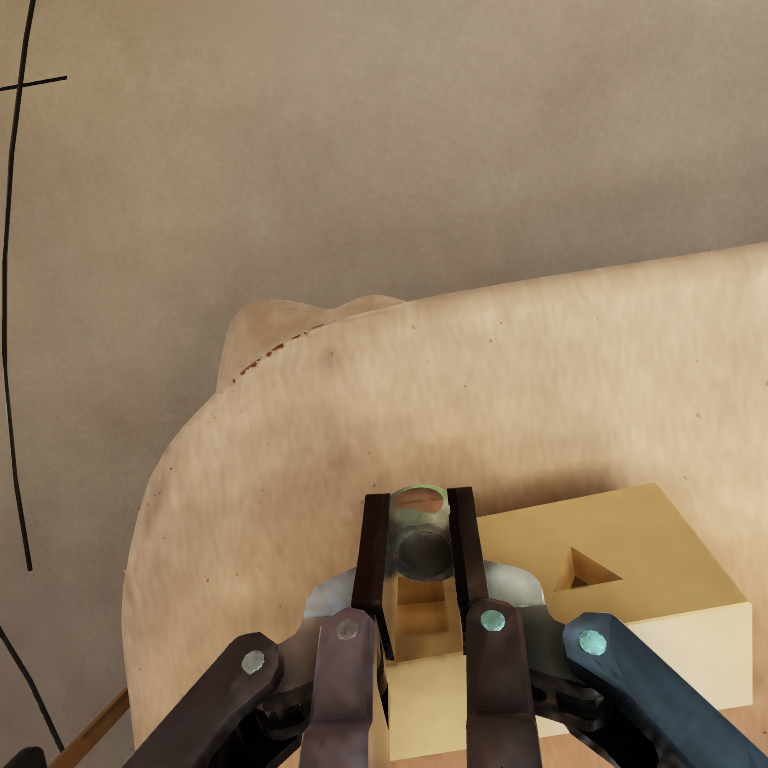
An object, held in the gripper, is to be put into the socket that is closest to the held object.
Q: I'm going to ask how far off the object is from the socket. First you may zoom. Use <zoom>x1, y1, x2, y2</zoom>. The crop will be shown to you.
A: <zoom>300, 500, 520, 720</zoom>
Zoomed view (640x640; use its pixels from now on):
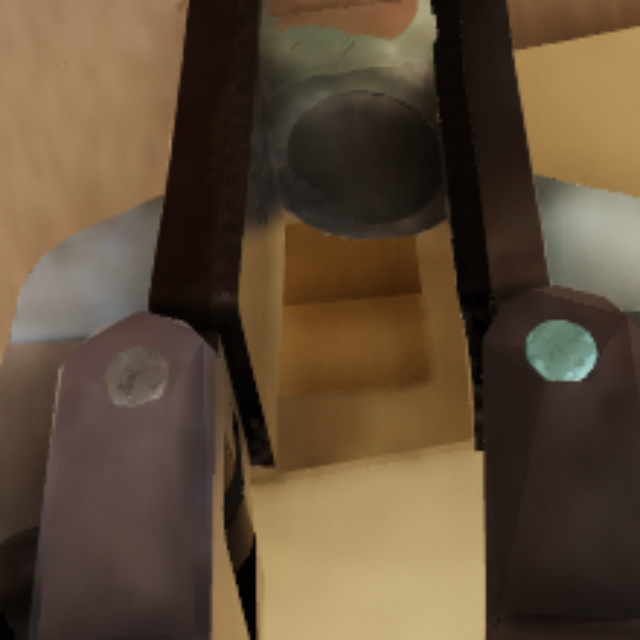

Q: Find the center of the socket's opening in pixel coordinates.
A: (312, 302)

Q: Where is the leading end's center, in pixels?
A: (378, 174)

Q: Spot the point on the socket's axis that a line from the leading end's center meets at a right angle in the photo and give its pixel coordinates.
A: (278, 189)

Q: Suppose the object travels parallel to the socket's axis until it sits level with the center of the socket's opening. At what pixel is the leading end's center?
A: (409, 288)

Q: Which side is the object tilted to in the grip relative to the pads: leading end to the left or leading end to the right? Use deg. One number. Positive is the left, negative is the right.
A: -5

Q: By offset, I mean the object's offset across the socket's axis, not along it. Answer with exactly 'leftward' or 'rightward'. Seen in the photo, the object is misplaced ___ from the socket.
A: rightward

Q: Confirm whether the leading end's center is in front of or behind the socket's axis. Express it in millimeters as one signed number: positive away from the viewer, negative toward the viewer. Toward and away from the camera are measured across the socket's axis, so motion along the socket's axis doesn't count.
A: -2.1

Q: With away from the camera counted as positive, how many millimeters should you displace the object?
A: 2.1 mm
